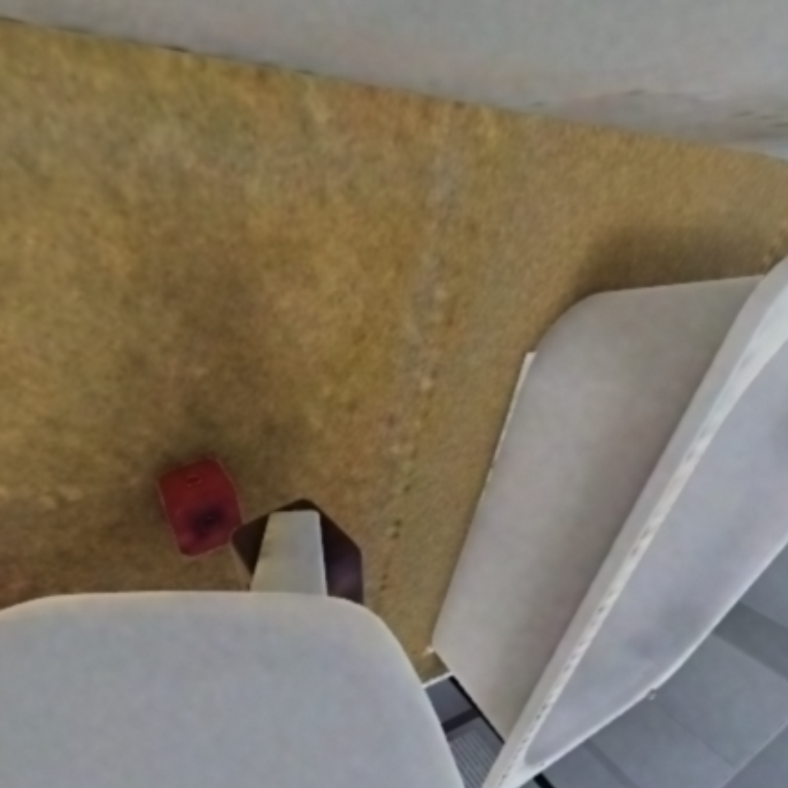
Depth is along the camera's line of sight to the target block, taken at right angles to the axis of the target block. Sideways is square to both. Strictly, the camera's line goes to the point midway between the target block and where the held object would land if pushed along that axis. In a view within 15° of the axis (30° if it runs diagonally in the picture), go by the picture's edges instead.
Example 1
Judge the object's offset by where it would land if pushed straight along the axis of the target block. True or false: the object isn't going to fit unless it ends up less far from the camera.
False

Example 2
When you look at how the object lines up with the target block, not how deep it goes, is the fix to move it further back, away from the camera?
Yes

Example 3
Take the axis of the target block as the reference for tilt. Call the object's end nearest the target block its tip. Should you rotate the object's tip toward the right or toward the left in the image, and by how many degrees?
Toward the right, 3.5°

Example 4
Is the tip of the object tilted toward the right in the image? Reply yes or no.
no

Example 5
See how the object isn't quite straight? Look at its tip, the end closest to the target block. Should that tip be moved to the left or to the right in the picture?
Right

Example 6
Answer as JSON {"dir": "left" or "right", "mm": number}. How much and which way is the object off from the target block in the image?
{"dir": "right", "mm": 20}
